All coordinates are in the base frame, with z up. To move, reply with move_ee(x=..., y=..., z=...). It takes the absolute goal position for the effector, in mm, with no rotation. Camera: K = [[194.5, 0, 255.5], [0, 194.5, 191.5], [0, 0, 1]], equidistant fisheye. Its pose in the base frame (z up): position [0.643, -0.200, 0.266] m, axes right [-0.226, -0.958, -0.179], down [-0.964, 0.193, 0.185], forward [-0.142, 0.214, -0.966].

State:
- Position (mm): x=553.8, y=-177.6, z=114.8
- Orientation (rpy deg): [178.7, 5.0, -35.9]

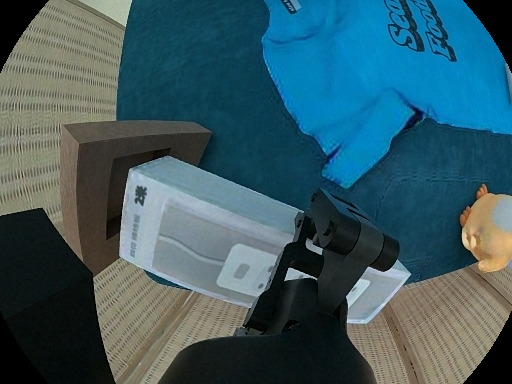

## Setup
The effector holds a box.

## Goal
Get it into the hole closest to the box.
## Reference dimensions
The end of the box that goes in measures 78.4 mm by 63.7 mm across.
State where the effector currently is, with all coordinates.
x=553.8, y=-177.6, z=114.8
